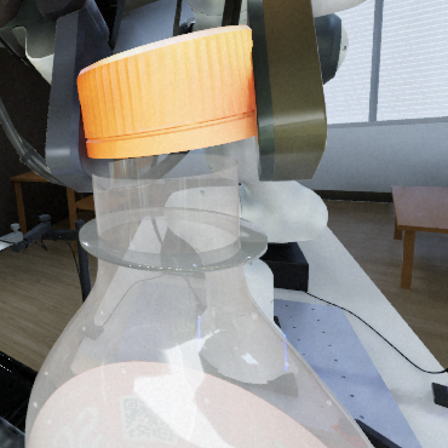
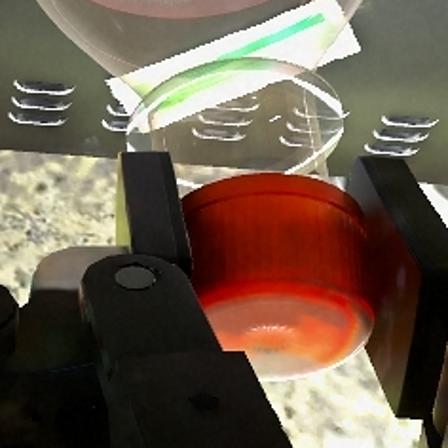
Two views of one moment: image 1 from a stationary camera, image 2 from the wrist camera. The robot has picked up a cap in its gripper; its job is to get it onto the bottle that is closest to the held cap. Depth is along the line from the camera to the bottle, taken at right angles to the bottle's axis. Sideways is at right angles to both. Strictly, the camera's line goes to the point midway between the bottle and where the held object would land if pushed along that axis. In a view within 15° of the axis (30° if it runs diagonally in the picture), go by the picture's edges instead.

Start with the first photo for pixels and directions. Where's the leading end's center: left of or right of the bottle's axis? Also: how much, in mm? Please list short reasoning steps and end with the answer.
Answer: Leading end at (166,142), bottle at (162,228)
Gap along the axis ≈ 17.5 mm
Pushed straight on, it lands at (171,228)
Its miss has a component of 9.3 px right
Scale that way ≈ 5.62 px/mm
Offset = 9.3 / 5.62 = 1.7 mm
Final answer: Right, 1.7 mm
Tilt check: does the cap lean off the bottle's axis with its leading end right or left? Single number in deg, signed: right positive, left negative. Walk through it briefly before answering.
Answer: Leading end at (166,142)
10 mm back along its center line: (160,89)
If it were straight, that would be at (164,88)
The difference has a component of 4.2 px left
At about 6.11 px/mm, that's 4.2 / 6.11 = 0.7 mm
Its tail end leans asin(0.7 / 10) = 4° that way, so its leading end points right
Final answer: 4
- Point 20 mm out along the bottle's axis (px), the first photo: (156,130)
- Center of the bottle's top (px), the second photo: (235,138)
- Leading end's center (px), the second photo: (260,233)
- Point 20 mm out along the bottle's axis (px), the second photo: (251,249)
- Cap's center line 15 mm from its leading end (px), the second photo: (267,326)
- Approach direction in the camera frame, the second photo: [-0.06, -0.83, 0.55]
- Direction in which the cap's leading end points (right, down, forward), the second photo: [0.01, -0.83, 0.55]
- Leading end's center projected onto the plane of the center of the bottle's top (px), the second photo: (245,137)
